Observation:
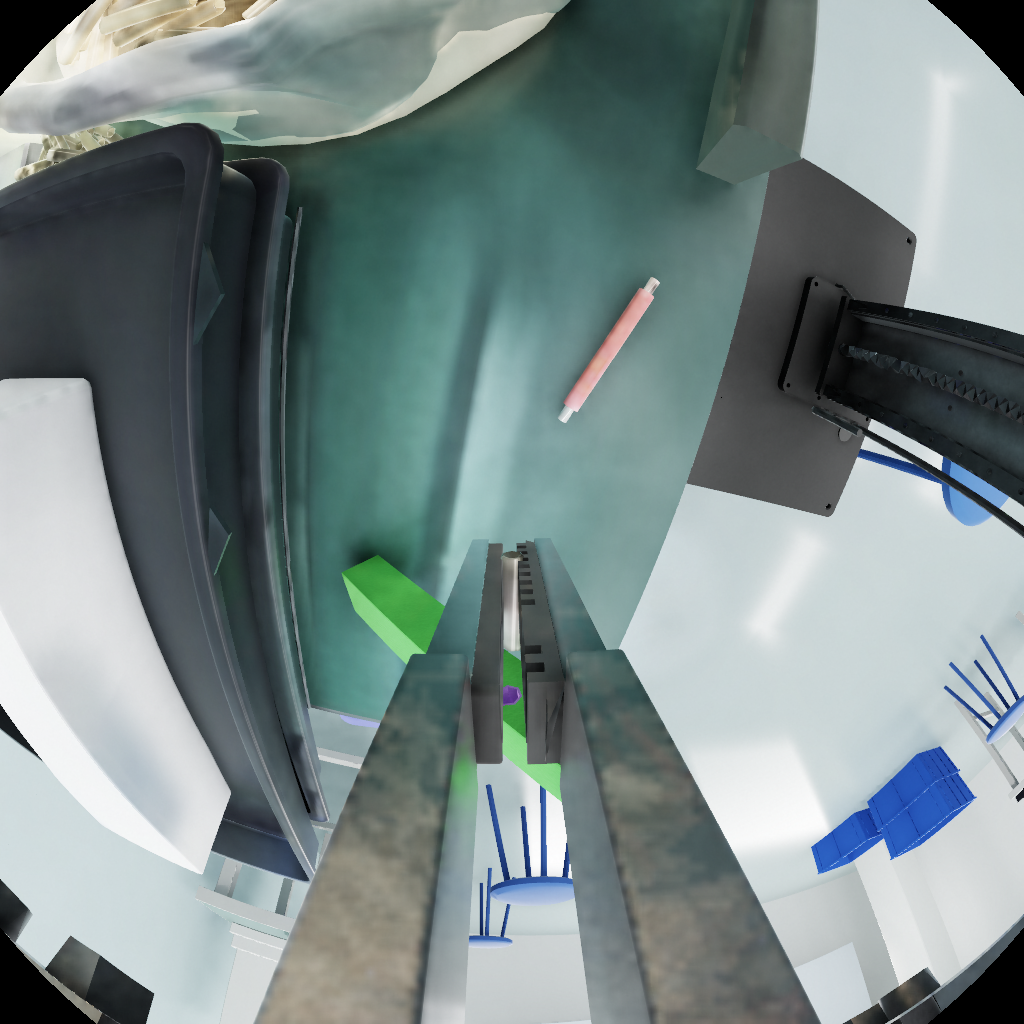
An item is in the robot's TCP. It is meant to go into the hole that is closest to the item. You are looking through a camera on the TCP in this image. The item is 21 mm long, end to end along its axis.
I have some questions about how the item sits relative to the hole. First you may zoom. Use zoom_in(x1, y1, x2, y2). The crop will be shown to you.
zoom_in(400, 520, 650, 770)
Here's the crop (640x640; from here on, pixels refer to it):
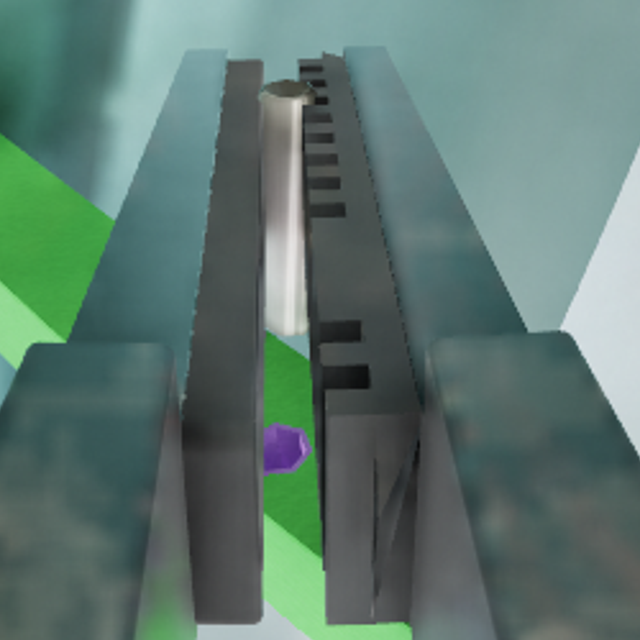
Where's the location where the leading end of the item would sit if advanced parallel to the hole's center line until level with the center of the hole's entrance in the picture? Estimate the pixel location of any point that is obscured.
(306, 427)
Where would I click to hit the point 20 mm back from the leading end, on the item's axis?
(287, 100)
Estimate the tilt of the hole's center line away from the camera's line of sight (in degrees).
41°
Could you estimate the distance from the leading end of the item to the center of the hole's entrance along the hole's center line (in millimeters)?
13 mm
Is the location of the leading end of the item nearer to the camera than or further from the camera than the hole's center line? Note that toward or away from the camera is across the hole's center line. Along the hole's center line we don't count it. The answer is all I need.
further
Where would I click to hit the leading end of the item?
(290, 324)
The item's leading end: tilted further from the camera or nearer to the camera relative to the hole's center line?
nearer
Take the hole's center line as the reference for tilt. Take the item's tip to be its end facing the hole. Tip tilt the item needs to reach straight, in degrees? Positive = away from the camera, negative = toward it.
+9°
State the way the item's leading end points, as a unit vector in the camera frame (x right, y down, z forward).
[0.01, 0.96, 0.29]
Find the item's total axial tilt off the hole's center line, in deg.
11°
